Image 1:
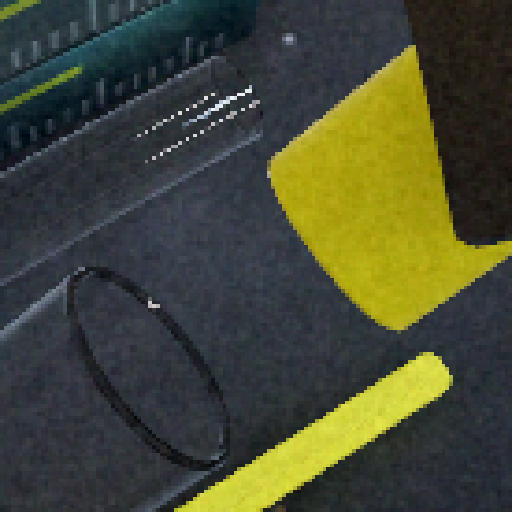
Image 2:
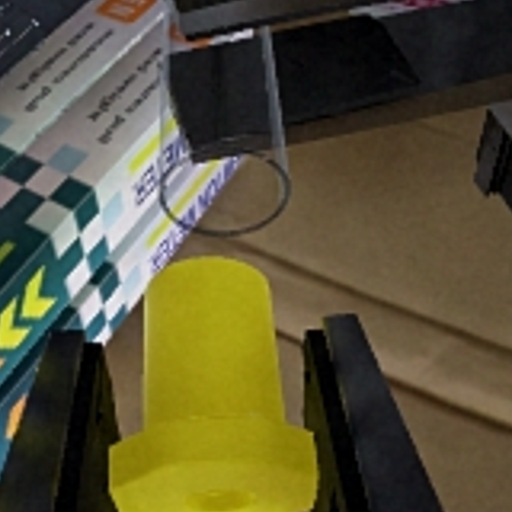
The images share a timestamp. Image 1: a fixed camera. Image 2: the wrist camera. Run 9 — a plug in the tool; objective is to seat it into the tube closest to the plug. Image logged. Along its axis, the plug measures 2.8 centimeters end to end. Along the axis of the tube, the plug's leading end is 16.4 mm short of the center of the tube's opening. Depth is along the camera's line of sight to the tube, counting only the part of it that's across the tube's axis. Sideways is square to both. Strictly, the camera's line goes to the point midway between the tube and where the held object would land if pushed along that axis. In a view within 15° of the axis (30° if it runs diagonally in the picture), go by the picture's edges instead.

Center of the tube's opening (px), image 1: [155, 364]
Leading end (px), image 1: [336, 245]
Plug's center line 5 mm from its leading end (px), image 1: [388, 206]
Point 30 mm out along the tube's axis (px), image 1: [475, 133]
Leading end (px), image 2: [207, 291]
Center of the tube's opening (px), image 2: [224, 196]
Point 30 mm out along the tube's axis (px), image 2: [235, 382]
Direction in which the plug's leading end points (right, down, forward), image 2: [-0.08, -0.68, 0.73]
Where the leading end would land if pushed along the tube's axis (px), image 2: [203, 197]
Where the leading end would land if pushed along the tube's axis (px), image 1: [172, 363]
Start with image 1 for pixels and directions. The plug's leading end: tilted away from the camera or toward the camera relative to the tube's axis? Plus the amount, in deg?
0°
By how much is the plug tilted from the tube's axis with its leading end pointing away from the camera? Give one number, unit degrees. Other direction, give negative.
0
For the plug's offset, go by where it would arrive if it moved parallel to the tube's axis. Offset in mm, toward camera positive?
-2.8 mm
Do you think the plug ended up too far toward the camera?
No
